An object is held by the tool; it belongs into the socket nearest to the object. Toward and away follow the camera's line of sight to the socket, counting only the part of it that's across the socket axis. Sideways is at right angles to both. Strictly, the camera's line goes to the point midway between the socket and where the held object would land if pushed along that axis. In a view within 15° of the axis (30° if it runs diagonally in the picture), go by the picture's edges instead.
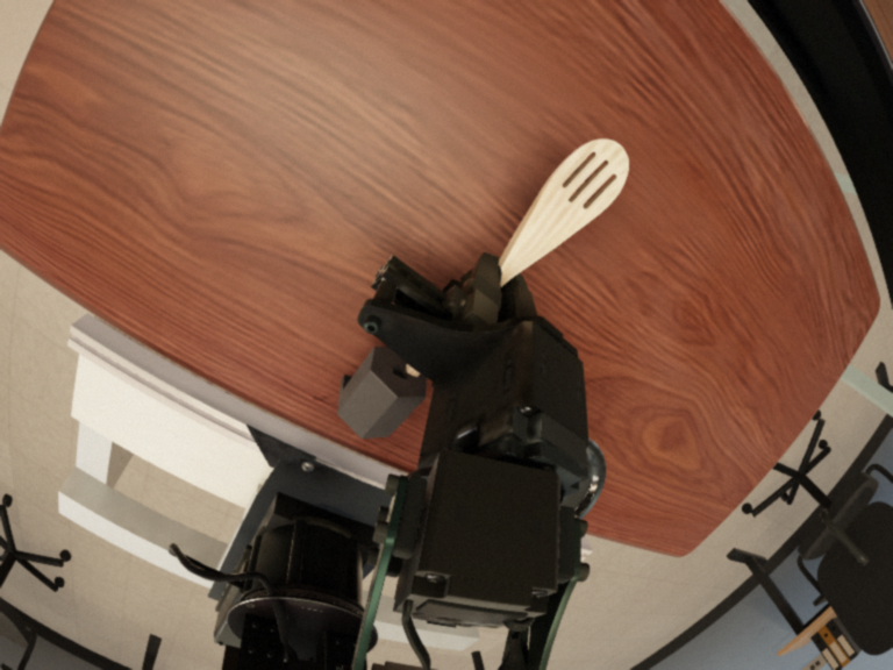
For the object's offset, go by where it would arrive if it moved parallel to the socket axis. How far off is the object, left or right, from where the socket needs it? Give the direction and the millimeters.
4.1 mm right
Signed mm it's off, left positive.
-4.1 mm
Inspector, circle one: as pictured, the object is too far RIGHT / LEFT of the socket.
Right
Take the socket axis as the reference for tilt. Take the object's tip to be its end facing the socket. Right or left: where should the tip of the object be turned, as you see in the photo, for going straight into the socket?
right
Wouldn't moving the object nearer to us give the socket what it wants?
Yes
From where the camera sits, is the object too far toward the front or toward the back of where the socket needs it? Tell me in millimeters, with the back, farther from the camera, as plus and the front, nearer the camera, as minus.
+4.2 mm
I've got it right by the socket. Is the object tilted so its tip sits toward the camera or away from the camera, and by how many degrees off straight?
Tip toward the camera, 6.4°
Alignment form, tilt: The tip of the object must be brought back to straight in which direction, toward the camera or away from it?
The tip must be brought back 6.4° away from the camera.
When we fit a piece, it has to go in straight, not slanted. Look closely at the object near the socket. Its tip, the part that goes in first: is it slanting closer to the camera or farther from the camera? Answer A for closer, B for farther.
A
